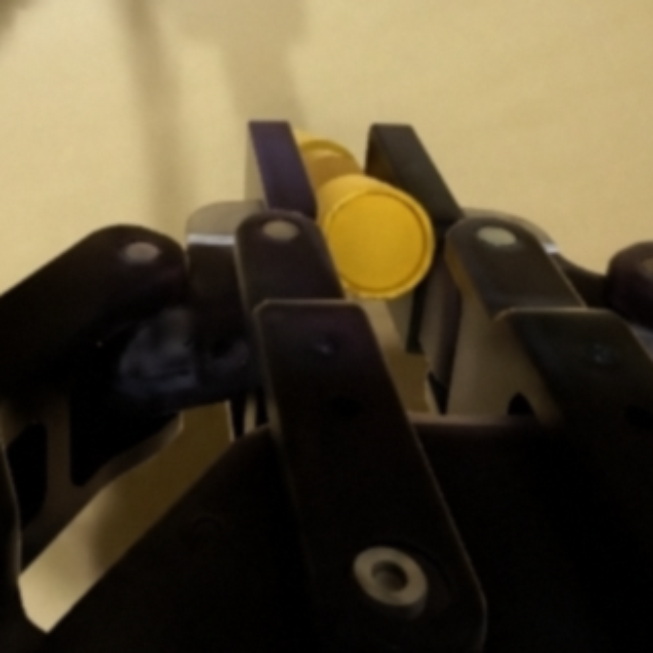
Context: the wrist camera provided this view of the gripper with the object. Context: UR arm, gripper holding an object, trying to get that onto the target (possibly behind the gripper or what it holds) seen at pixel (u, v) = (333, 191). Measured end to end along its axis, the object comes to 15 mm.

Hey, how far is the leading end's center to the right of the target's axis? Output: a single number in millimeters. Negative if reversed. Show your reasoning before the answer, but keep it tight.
Leading end at (354, 225), target at (333, 191)
Gap along the axis ≈ 9.4 mm
Pushed straight on, it lands at (341, 217)
Its miss has a component of 7.8 px to the right
Scale that way ≈ 6.31 px/mm
Offset = 7.8 / 6.31 = 1.2 mm
Answer: 1.2
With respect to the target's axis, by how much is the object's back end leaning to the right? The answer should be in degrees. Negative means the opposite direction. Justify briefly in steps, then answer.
Leading end at (354, 225)
10 mm back along its center line: (368, 236)
If it were straight, that would be at (368, 236)
The difference has a component of 0.2 px to the left
At about 7.25 px/mm, that's 0.2 / 7.25 = 0.0 mm
Its back end leans asin(0.0 / 10) = 0° that way
Answer: 0
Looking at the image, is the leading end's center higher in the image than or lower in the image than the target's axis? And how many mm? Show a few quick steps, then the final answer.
Leading end at (354, 225), target at (333, 191)
Gap along the axis ≈ 9.4 mm
Pushed straight on, it lands at (341, 217)
Its miss has a component of 25.6 px toward the bottom of the picture
Scale that way ≈ 6.28 px/mm
Offset = 25.6 / 6.28 = 4.1 mm
Answer: 4.1 mm lower
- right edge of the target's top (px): (370, 191)
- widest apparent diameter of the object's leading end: 103 px
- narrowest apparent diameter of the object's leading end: 102 px
